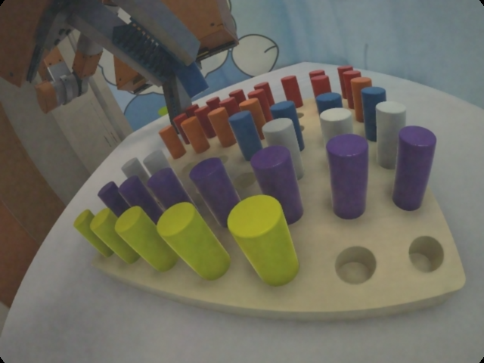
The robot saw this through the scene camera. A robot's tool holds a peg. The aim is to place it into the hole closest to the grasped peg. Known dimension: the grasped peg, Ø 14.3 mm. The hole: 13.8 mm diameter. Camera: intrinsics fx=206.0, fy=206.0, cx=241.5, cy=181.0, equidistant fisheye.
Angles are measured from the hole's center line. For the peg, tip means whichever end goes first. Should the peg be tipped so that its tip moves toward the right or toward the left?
Its tip should move toward the left.
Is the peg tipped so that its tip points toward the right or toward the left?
Its tip points toward the right.
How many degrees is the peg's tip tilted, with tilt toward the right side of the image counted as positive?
5.7°
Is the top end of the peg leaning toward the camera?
No
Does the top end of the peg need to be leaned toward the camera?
Yes
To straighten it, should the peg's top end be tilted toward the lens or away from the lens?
Toward the lens, 8.3 degrees.
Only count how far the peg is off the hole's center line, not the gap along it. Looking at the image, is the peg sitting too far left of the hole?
No
